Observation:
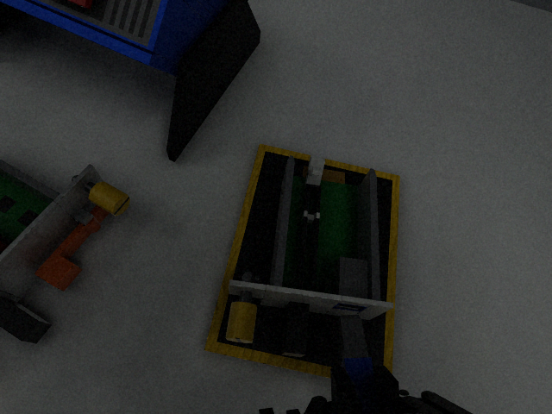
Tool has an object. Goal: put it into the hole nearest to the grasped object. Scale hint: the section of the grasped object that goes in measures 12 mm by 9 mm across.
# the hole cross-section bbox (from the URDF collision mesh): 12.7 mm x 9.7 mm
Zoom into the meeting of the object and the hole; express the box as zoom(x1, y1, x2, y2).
zoom(280, 284, 410, 414)
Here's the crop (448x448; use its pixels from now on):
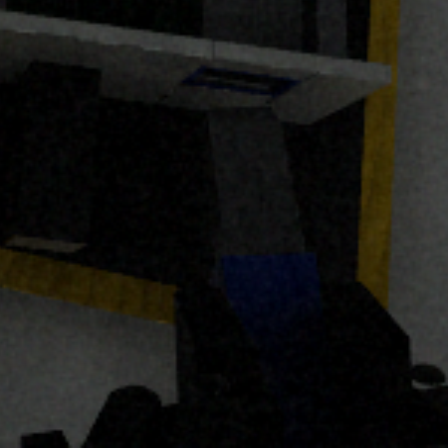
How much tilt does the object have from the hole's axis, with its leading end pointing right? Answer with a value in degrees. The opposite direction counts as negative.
-9
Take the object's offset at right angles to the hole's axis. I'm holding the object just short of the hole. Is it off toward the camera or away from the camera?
It's off toward the camera.
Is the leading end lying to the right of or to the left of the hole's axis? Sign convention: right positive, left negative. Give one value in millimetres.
-1
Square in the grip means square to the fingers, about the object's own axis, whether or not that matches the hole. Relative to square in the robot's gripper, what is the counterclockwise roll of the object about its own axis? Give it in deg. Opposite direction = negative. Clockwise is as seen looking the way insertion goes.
0
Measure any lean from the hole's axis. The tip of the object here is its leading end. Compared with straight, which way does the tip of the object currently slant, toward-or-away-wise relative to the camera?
Away from the camera
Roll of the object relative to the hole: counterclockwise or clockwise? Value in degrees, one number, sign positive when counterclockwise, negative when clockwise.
6
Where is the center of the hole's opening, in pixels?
[240, 82]
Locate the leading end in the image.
[236, 113]
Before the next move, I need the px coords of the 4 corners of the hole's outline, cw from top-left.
[193, 83], [210, 70], [290, 81], [269, 94]
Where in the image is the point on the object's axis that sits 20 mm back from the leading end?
[256, 242]
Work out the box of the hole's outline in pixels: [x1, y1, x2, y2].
[193, 70, 290, 94]
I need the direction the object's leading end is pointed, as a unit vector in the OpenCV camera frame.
[-0.03, -0.80, 0.59]
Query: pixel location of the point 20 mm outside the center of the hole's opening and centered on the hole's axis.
[239, 207]
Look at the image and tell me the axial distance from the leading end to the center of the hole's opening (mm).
6
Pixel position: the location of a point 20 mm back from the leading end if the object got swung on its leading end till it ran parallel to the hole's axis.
[235, 244]
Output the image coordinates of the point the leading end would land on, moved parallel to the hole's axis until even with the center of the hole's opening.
[236, 77]
